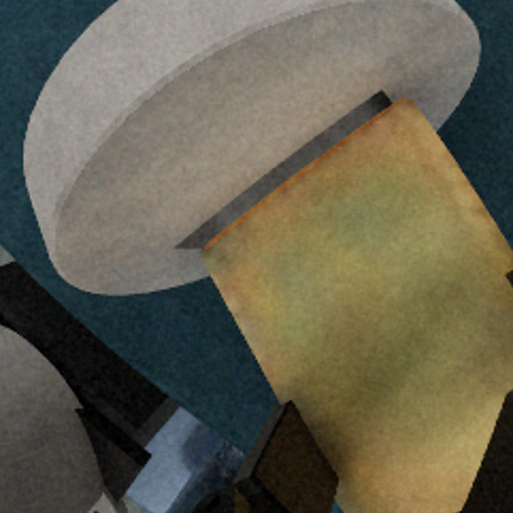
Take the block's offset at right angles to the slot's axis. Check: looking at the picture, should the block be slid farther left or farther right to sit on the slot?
Farther left
